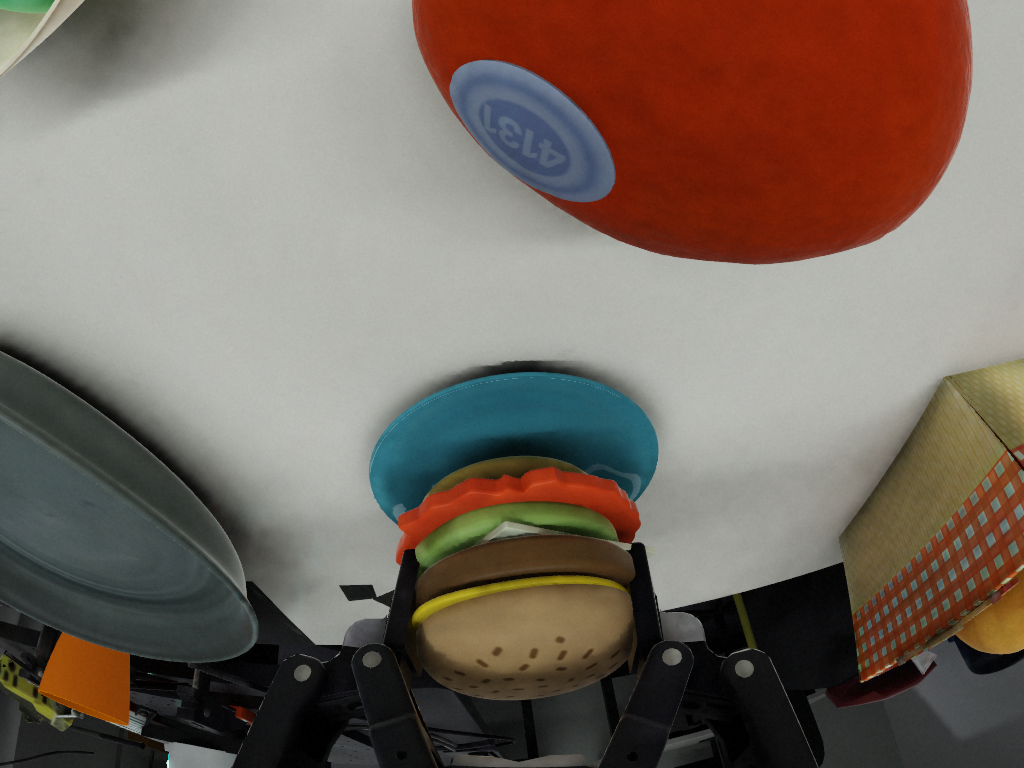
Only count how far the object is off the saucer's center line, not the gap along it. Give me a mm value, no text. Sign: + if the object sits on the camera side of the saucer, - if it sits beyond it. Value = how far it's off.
-8

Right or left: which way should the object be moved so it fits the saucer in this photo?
right
